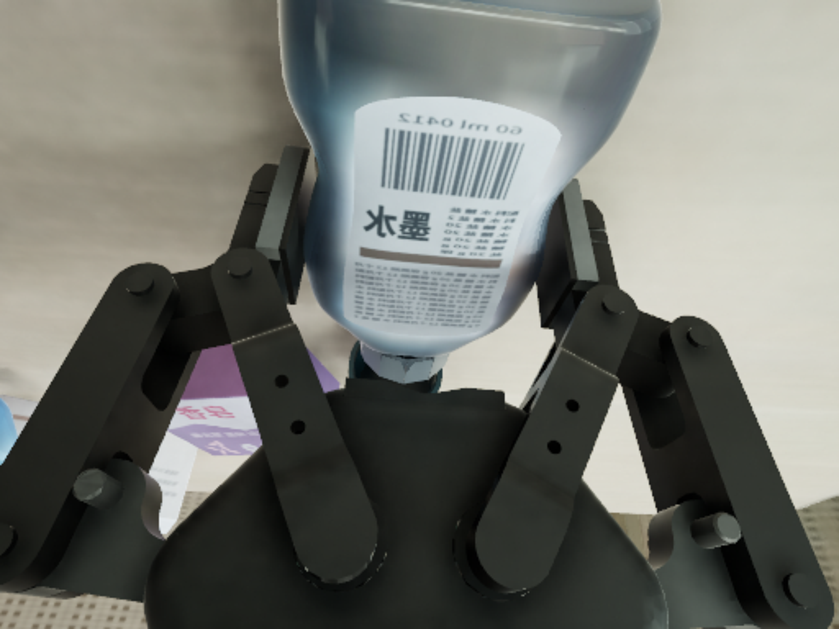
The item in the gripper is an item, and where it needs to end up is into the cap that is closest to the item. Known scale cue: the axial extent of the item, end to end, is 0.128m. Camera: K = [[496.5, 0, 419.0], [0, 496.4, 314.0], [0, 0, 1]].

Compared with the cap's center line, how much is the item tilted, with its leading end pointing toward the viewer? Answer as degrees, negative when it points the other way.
-1
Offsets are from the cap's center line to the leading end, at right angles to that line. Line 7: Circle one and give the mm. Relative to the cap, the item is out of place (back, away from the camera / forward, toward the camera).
Forward, toward the camera, 2 mm
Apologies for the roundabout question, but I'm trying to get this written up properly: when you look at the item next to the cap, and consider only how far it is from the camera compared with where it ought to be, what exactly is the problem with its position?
It's too close to the camera
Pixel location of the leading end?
[405, 341]
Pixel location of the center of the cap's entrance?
[395, 366]
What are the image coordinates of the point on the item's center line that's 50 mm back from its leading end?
[421, 256]
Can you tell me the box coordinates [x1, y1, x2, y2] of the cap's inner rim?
[354, 332, 437, 404]
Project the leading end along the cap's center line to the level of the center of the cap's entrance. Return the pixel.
[400, 370]
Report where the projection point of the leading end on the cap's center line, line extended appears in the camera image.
[399, 336]
